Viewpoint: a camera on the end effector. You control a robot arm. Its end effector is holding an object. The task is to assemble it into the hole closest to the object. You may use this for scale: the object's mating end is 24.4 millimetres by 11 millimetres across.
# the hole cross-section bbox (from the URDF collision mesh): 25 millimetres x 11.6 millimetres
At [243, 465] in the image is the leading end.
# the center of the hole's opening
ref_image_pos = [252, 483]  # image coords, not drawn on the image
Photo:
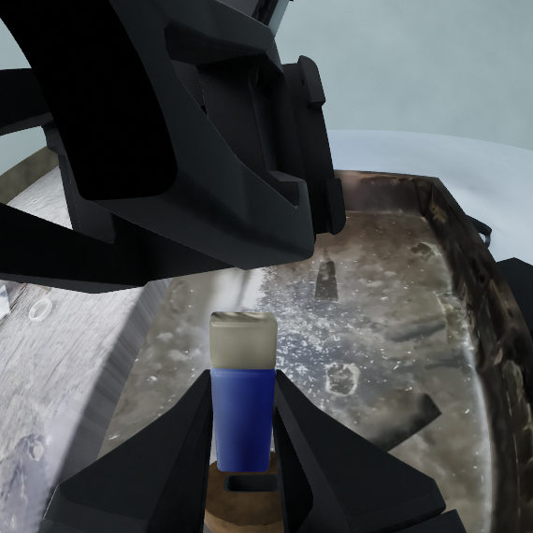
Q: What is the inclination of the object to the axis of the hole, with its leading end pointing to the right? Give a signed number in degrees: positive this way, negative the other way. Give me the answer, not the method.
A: -4
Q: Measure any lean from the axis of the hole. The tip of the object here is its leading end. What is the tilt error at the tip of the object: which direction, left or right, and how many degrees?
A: Left, 4°
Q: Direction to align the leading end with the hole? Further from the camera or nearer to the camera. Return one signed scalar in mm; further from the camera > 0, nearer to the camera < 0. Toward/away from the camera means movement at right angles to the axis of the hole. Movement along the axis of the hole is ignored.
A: -1
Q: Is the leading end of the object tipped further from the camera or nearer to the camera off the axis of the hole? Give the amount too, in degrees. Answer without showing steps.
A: Further, 9 degrees
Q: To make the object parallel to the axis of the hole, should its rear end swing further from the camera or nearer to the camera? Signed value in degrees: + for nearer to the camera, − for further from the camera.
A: -9
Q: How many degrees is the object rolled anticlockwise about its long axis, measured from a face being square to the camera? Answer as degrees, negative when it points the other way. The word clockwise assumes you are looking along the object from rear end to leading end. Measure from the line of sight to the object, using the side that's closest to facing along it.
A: 0
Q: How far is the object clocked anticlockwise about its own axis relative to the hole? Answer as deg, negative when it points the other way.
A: +3
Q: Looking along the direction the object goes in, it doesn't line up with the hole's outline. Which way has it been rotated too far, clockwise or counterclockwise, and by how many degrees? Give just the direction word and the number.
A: counterclockwise 3
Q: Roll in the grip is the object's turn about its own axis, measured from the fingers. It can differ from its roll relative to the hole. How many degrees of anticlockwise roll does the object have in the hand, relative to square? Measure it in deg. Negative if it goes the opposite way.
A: -2
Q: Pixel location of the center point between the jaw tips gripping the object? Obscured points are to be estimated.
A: [242, 381]
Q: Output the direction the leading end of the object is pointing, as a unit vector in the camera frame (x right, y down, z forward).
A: [-0.01, 0.98, 0.20]
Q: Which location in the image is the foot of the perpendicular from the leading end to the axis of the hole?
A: [251, 466]
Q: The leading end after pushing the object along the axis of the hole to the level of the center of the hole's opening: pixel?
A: [244, 482]
